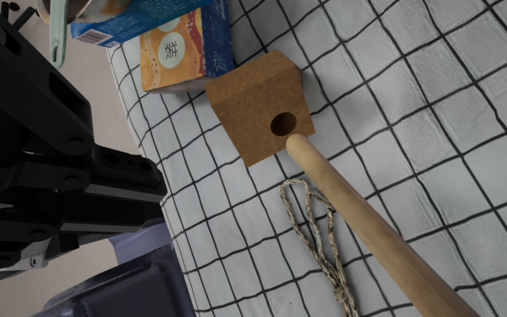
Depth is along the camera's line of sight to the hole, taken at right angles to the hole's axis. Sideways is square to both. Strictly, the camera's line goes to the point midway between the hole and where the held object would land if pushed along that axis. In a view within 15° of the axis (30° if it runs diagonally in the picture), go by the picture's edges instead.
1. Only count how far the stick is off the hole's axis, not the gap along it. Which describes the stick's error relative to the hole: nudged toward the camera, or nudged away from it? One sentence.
It's nudged toward the camera.
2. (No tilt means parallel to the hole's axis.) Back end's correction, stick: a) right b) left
b
